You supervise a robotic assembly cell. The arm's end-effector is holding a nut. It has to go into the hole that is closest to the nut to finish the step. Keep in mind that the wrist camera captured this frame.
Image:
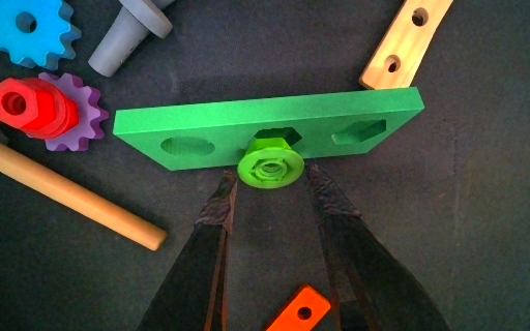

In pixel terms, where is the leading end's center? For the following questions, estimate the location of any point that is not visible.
(269, 153)

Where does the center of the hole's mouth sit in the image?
(274, 140)

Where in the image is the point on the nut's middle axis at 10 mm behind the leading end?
(270, 167)

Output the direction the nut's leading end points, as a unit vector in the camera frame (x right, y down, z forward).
[-0.07, -0.78, 0.62]

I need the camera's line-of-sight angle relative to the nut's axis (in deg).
48.6 degrees

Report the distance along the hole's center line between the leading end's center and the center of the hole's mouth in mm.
8 mm

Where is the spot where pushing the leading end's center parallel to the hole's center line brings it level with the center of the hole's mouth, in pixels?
(267, 141)

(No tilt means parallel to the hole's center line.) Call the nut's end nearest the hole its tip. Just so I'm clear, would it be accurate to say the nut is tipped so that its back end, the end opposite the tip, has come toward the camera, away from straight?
Yes
